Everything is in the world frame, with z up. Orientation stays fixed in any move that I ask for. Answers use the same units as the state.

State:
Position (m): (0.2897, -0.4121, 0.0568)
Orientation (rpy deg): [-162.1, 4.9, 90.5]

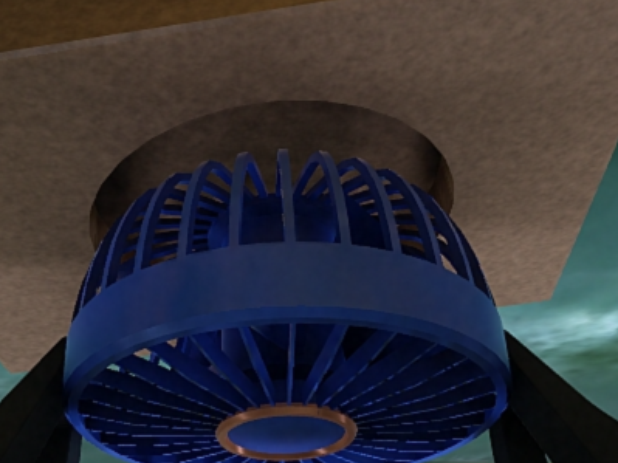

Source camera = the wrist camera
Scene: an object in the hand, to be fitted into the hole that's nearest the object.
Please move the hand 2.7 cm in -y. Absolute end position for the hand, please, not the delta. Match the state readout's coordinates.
(0.2897, -0.4391, 0.0568)
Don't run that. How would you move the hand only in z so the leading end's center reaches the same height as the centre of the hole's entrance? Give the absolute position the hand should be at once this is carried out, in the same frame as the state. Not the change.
(0.2897, -0.4121, 0.0524)
